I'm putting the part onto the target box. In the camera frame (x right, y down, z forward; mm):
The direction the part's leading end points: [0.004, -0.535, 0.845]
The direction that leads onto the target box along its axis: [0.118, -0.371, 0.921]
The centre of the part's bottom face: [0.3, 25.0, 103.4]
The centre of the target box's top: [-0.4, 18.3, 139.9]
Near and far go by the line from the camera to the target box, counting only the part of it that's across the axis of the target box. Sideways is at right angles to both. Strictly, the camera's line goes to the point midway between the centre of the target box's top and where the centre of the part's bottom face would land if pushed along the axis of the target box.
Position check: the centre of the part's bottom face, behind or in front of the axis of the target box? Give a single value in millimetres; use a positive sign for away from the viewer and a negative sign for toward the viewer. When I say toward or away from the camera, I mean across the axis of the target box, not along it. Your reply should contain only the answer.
-8.2
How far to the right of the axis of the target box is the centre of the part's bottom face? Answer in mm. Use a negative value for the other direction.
3.5
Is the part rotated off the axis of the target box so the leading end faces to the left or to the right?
left
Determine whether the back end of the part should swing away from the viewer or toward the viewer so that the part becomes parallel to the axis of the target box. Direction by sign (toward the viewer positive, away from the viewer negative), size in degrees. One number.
9
